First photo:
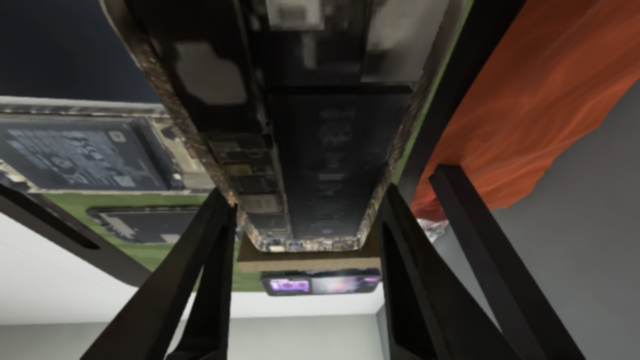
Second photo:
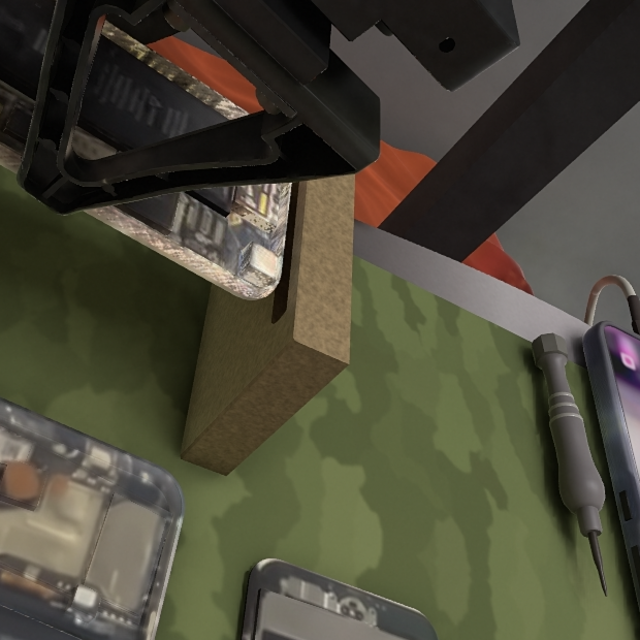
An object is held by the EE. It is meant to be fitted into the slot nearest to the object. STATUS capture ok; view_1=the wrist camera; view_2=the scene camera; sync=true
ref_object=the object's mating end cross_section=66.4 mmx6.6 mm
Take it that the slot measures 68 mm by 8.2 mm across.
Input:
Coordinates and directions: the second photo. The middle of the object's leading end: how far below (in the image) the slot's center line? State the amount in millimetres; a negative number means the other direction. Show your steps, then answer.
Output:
Leading end at (283, 223), slot at (287, 230)
Gap along the axis ≈ 2.4 mm
Pushed straight in, it lands at (290, 226)
Its miss has a component of 4.6 px toward the top of the picture
Scale that way ≈ 3.6 px/mm
Offset = 4.6 / 3.6 = 1.3 mm
=> -1.3

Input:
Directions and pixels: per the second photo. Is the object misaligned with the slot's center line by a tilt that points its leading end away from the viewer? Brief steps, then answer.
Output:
If it were straight, the object would be seen about 73° from end-on
It's seen about 70° from end-on
Its rear end leans 73 - 70 = 3° toward the viewer, so its leading end points away from the viewer
=> Yes

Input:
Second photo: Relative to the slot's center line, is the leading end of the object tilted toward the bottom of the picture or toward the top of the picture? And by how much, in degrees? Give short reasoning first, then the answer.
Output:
Leading end at (283, 223)
50 mm back along its center line: (128, 128)
If it were straight, that would be at (118, 143)
The difference has a component of 18.1 px toward the top of the picture
At about 3.9 px/mm, that's 18.1 / 3.9 = 4.6 mm
Its rear end leans asin(4.6 / 50) = 5° that way, so its leading end points toward the bottom of the picture
=> Down, 5°

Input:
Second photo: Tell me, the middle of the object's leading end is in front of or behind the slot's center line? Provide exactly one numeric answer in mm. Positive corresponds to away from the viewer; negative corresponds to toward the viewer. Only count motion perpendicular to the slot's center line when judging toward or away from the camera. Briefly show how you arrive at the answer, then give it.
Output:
The second photo: leading end at (283, 223), slot at (287, 230)
The first photo: leading end at (310, 247), slot at (310, 246)
Let g be the gap along the axis, d the offset away from the second photo's camera, and s the offset downward in the second photo
s ≈ -1.3 mm
In the second photo it looks 2.0 mm out along the axis: 0.96 g + 0.29 d = 2.0
In the first photo it looks 0.0 mm across the axis (right is positive): 0.82 d - 0.57 s = 0.0
Solving: g = 2.4 mm, d = -0.9 mm
=> -0.9

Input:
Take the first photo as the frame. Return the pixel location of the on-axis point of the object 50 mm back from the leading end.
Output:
(306, 210)

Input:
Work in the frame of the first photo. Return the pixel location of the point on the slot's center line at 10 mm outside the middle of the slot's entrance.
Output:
(309, 239)

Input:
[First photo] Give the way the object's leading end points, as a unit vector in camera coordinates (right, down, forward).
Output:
[0.00, 0.59, 0.81]

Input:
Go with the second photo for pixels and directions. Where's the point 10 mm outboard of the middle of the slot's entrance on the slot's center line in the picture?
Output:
(256, 215)

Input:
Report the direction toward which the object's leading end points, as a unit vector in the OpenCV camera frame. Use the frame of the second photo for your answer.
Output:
[0.82, 0.44, 0.36]

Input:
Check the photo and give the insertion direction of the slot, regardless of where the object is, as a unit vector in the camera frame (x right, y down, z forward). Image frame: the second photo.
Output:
[0.88, 0.38, 0.28]

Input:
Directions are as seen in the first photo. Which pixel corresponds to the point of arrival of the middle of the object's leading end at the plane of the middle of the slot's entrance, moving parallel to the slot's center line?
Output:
(310, 248)

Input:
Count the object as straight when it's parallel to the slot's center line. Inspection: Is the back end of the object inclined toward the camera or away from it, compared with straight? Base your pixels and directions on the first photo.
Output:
The back end is inclined 7° toward the camera.
